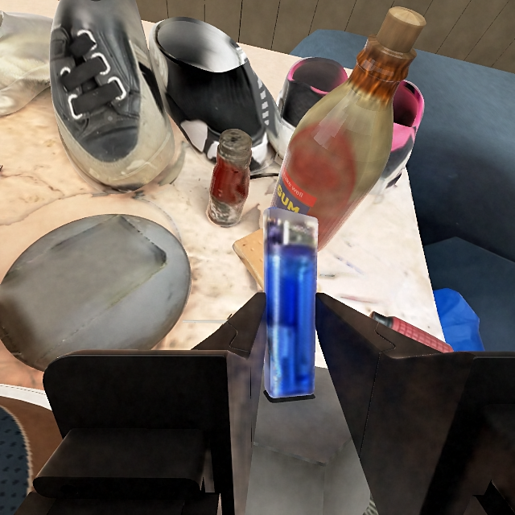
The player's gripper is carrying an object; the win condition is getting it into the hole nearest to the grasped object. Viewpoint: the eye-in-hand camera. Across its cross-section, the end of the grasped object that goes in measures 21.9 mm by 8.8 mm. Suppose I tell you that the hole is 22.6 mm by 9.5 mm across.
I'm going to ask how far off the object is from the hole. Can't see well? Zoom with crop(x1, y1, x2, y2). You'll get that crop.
crop(170, 230, 410, 470)
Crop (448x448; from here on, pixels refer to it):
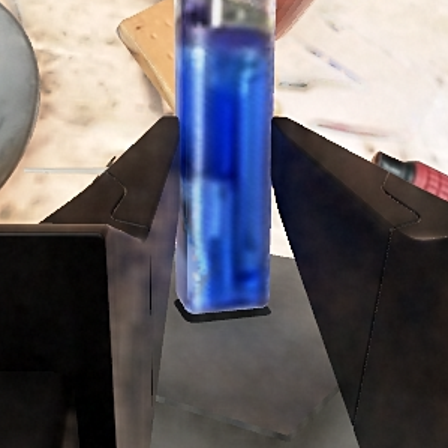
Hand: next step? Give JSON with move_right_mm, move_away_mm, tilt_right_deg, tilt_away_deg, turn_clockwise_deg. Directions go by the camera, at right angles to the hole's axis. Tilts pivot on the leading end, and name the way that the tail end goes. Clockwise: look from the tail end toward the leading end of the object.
{"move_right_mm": 0.0, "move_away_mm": 0.5, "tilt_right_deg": 2, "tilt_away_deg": 0, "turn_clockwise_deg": -2}
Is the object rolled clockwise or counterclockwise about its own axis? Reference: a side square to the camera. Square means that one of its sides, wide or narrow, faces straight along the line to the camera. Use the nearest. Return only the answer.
Counterclockwise
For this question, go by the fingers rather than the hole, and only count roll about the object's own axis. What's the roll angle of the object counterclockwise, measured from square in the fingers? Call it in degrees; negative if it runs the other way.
9
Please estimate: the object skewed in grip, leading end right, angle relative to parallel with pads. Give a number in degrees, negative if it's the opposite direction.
0
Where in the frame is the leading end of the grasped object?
[222, 303]
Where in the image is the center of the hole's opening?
[222, 306]
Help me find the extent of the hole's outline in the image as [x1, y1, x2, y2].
[173, 292, 271, 322]
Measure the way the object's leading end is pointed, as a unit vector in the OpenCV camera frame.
[0.00, 1.00, 0.07]
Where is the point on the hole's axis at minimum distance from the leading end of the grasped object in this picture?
[222, 302]
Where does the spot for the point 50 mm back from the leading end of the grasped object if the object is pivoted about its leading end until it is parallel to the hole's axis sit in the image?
[229, 98]
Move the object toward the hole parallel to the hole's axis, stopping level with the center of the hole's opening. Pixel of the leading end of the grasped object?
[221, 308]
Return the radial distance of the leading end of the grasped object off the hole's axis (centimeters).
0.05 cm
